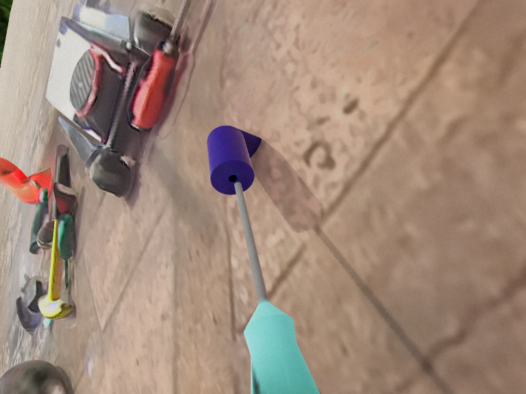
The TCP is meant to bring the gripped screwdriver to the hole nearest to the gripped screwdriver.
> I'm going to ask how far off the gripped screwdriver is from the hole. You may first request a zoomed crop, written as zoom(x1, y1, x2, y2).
zoom(180, 140, 280, 240)
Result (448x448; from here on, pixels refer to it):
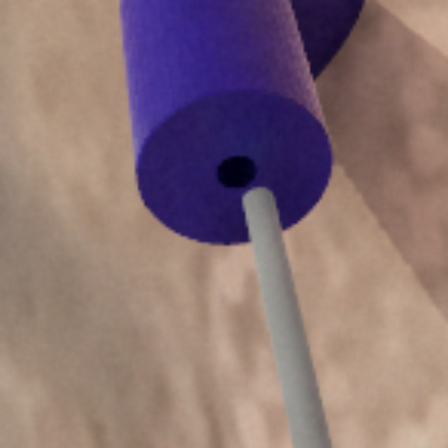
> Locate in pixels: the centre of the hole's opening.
(236,172)
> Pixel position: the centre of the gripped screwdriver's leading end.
(258,200)
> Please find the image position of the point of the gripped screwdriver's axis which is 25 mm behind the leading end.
(280,300)
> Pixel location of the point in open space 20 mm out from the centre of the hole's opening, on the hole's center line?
(251,251)
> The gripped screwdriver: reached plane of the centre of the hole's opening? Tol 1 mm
No
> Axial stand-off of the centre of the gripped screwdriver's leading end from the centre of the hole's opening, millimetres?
8 mm
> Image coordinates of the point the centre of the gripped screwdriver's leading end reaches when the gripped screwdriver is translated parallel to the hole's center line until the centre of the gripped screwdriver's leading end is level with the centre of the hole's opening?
(252,169)
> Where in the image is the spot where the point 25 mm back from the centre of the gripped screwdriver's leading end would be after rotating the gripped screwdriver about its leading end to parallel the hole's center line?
(280,306)
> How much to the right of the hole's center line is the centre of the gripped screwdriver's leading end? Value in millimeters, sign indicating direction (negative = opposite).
3
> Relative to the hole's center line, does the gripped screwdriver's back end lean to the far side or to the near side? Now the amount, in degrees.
3° to the near side
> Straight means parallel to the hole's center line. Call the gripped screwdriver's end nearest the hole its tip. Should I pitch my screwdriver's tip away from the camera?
No.
